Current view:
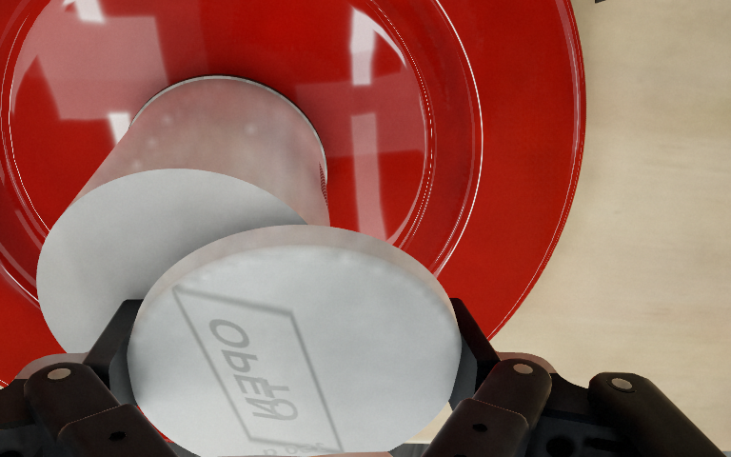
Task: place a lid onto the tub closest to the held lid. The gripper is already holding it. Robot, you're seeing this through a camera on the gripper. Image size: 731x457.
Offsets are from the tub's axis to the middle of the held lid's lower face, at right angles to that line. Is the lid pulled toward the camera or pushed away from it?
pushed
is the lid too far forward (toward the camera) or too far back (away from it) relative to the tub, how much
too far back, 4.6 mm
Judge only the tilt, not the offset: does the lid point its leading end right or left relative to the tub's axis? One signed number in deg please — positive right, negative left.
-0.8
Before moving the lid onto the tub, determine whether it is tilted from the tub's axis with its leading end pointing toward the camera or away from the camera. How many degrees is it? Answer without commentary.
7.0° toward
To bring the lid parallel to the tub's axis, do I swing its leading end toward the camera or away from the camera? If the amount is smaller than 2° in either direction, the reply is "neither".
away
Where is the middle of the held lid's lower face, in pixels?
(300, 353)
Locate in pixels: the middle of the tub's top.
(192, 301)
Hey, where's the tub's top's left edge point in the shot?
(35, 287)
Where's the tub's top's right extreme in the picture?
(336, 314)
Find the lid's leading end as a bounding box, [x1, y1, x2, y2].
[133, 224, 457, 447]
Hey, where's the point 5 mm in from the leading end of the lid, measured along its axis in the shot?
(300, 368)
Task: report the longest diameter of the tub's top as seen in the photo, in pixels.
303
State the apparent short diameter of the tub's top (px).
237
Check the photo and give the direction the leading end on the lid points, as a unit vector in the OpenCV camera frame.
[-0.10, -0.58, 0.81]
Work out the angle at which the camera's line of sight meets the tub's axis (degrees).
36.5
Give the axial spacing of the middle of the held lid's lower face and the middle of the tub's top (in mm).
11.2
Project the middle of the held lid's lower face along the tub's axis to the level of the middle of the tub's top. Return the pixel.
(299, 325)
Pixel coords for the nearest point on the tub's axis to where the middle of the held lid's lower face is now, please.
(185, 329)
